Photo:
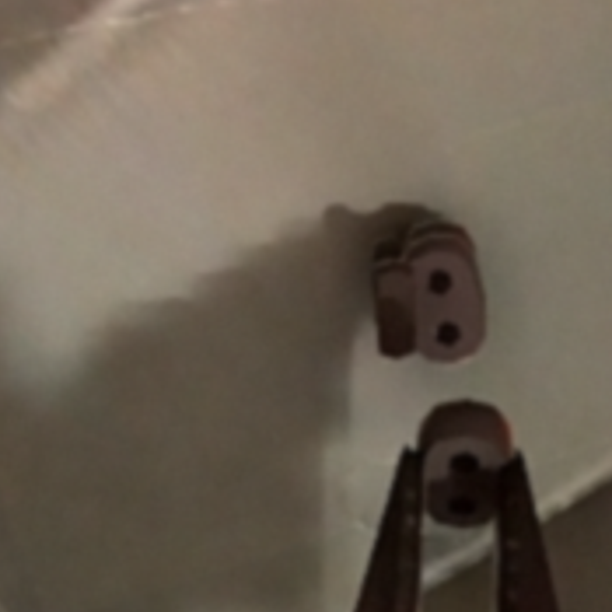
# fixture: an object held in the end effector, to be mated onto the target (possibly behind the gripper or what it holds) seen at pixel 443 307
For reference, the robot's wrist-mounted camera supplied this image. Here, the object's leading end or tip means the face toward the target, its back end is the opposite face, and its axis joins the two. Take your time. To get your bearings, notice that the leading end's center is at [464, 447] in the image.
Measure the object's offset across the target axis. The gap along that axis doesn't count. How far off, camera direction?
12.1 mm too far from the camera.
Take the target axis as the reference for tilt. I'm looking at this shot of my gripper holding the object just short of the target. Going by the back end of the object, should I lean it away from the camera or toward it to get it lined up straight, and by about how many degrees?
Toward the camera, 18.9°
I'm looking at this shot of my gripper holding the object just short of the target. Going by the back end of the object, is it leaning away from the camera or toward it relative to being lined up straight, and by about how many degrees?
Away from the camera, 18.9°
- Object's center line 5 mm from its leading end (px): [463, 473]
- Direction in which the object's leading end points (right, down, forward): [0.07, -0.67, 0.74]
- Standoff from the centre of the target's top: 25.2 mm
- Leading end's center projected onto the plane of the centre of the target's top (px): [463, 376]
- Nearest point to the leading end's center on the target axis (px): [441, 369]
